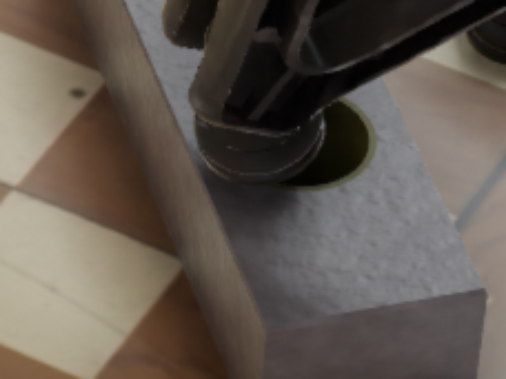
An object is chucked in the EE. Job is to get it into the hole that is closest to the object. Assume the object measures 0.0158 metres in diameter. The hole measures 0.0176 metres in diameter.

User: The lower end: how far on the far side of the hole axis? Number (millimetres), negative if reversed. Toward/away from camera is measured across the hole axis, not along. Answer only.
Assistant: -5.2
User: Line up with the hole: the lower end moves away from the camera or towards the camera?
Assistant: away
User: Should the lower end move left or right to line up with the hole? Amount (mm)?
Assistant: right, 4.5 mm
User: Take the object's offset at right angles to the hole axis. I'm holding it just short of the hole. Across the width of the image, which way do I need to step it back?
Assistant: To the right.
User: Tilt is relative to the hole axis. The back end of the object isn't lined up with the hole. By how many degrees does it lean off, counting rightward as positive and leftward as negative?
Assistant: -10°
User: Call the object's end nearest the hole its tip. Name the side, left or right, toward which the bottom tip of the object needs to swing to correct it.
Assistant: left
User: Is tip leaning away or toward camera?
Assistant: away
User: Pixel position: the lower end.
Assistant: (261, 133)
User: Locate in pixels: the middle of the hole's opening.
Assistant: (298, 137)
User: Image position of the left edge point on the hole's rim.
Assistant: (227, 131)
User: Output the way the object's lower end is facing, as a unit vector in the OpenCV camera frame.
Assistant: [0.11, 0.54, 0.83]
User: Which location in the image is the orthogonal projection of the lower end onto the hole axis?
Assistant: (301, 108)
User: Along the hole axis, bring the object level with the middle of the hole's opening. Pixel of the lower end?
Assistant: (259, 162)
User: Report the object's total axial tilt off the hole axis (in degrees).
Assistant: 18°
